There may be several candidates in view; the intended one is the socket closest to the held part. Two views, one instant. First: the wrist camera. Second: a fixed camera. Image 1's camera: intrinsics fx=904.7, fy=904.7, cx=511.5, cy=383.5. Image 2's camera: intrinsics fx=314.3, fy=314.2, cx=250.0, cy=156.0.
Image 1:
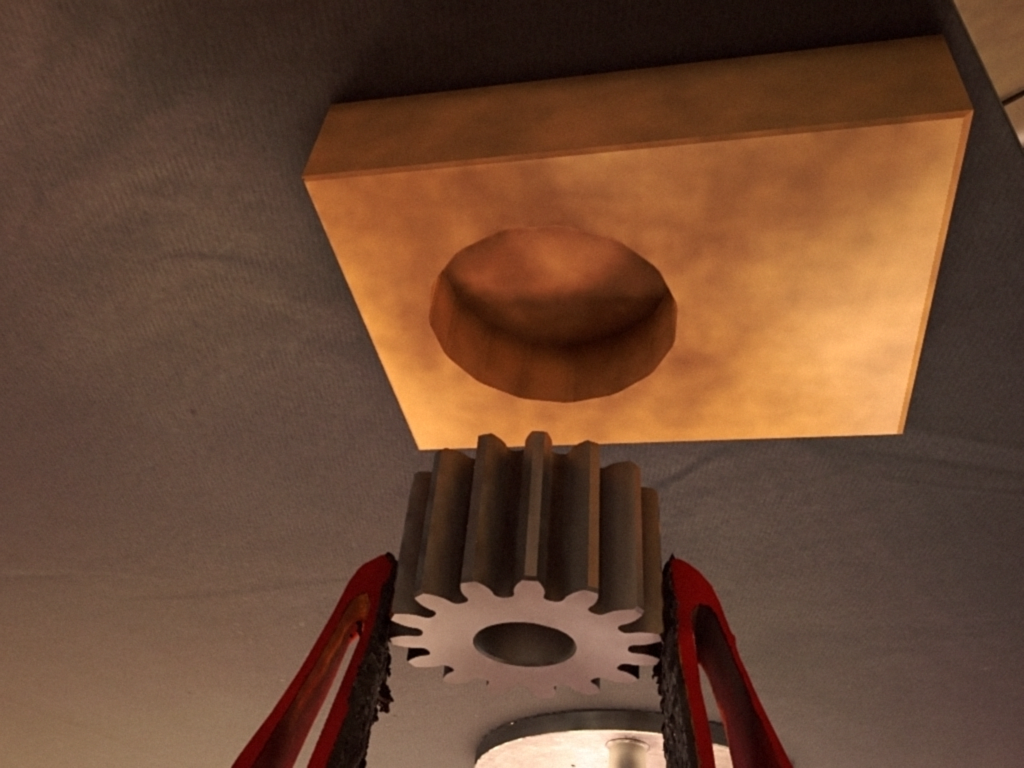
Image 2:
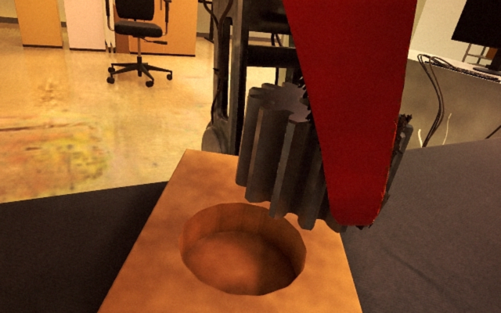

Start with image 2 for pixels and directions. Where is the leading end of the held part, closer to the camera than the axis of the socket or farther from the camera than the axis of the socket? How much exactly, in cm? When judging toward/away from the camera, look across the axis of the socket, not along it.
closer, 0.14 cm

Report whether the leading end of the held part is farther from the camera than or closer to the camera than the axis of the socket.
closer

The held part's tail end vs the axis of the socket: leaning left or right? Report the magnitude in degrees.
right, 0.5°

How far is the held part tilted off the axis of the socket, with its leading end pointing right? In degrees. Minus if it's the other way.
-0.5

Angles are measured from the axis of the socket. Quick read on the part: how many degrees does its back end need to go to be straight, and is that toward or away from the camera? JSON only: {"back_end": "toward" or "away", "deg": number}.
{"back_end": "toward", "deg": 1.5}

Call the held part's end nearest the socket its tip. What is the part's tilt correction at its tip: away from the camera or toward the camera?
The tip needs 1.5° away from the camera.

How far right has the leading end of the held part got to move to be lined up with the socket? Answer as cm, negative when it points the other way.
-1.58

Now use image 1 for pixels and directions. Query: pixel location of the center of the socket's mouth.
(551, 323)

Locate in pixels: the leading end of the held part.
(533, 504)

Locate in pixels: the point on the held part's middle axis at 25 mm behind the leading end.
(524, 643)

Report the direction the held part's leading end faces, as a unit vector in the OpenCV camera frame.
[0.07, -0.76, 0.64]

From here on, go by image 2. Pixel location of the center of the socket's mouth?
(243, 241)

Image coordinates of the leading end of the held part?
(305, 185)

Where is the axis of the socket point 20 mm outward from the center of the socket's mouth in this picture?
(251, 193)

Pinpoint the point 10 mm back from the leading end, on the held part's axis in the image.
(313, 156)

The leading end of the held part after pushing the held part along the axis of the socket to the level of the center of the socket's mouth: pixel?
(288, 254)

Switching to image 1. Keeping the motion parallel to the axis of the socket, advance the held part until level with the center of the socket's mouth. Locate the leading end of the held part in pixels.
(545, 381)
